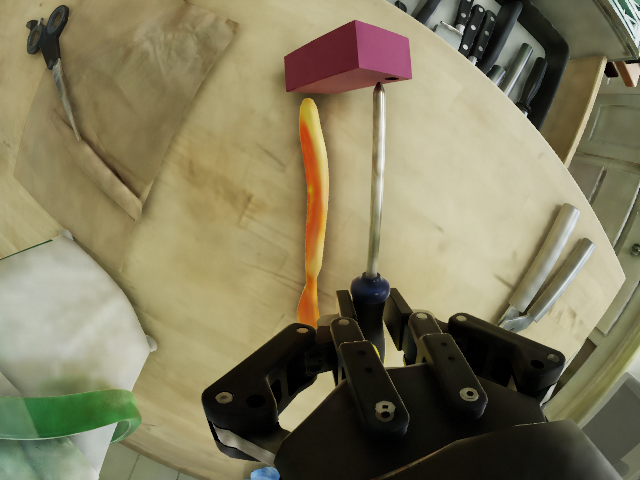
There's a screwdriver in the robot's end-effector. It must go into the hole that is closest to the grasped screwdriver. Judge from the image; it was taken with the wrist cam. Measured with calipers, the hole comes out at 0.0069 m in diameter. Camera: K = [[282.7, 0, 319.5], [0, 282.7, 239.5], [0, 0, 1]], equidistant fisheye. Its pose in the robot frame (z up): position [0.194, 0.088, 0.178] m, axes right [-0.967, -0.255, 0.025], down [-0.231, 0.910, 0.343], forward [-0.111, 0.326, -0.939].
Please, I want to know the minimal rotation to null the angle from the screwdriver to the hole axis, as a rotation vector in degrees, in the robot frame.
[0, 0, 3]
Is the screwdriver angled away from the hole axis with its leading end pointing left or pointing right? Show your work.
Leading end at (379, 82)
50 mm back along its center line: (377, 185)
If it were straight, that would be at (383, 185)
The difference has a component of 5.7 px left
At about 2.06 px/mm, that's 5.7 / 2.06 = 2.8 mm
Its back end leans asin(2.8 / 50) = 3° that way, so its leading end points right
So: Right
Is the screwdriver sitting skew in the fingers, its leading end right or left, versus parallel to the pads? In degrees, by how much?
0 degrees
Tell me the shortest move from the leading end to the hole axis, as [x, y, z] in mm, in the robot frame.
[-5.5, -1.8, 1.5]
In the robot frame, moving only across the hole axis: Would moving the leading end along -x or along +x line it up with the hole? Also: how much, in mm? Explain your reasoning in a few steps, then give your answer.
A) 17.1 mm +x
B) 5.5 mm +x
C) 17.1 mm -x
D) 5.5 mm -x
Move right ≈ 6.0 mm, along [-0.92, -0.30, 0.26]
Move farther from the camera ≈ 0.1 mm, along [-0.25, -0.08, -0.97]
x: 6.0 × -0.92 + 0.1 × -0.25 = -5.5 mm
So: D
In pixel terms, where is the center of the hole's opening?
(391, 78)
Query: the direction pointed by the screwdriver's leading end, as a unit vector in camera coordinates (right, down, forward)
[-0.01, -0.94, -0.35]
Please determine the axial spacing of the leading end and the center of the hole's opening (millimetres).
1.6
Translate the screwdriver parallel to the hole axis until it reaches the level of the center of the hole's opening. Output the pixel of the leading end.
(379, 79)
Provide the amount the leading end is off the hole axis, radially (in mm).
6.0
